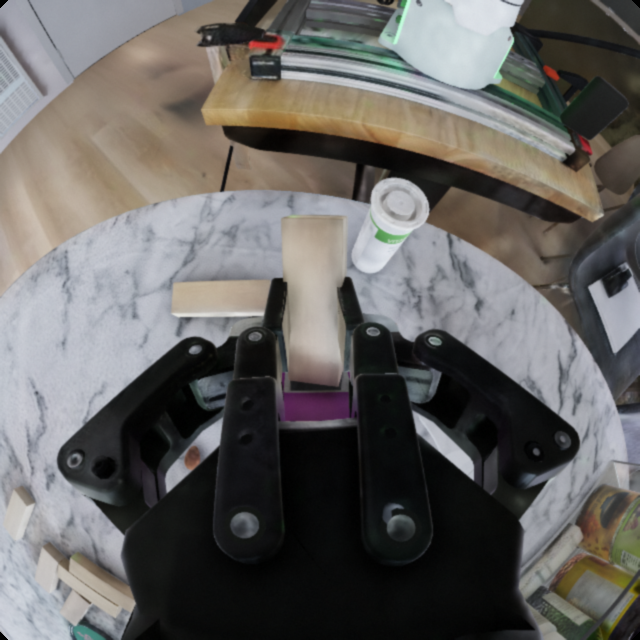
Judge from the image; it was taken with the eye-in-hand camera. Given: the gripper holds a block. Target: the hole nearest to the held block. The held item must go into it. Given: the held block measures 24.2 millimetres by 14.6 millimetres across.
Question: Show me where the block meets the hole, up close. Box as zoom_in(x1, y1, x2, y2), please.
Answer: zoom_in(180, 180, 460, 460)
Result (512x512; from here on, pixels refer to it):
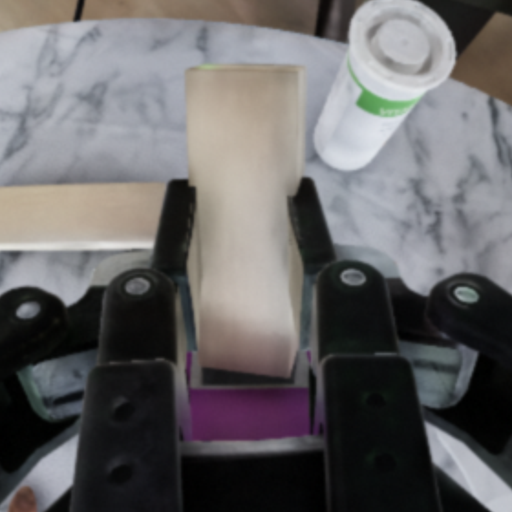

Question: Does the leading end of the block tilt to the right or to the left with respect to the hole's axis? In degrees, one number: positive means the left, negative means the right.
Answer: -1.5

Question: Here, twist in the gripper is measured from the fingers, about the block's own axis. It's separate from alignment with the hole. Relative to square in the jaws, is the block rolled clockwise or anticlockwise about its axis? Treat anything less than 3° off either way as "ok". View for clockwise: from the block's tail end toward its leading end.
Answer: clockwise

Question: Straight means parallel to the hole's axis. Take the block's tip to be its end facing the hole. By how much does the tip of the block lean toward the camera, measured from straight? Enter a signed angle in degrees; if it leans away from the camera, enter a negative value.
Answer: -4.5°

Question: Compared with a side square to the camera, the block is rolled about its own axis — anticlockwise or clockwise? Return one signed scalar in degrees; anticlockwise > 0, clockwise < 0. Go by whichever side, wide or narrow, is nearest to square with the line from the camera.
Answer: -13.1

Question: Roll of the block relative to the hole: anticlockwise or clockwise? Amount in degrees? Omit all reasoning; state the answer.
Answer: clockwise, 15.9°

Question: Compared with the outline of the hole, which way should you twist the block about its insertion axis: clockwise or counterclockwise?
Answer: Twist it counterclockwise.

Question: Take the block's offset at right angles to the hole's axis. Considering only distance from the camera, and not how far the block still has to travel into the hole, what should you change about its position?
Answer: Move it farther from the camera

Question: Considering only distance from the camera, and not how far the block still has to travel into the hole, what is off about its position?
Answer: It is too close to the camera
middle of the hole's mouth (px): [251, 366]
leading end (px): [249, 357]
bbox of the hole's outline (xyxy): [199, 349, 306, 385]
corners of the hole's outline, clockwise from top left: [201, 350], [297, 349], [306, 384], [199, 385]
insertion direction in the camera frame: [-0.03, 0.94, 0.34]
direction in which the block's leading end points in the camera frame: [0.00, 0.91, 0.41]
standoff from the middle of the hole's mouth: 5.2 mm
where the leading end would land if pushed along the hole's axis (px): [248, 373]
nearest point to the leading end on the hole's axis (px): [251, 350]
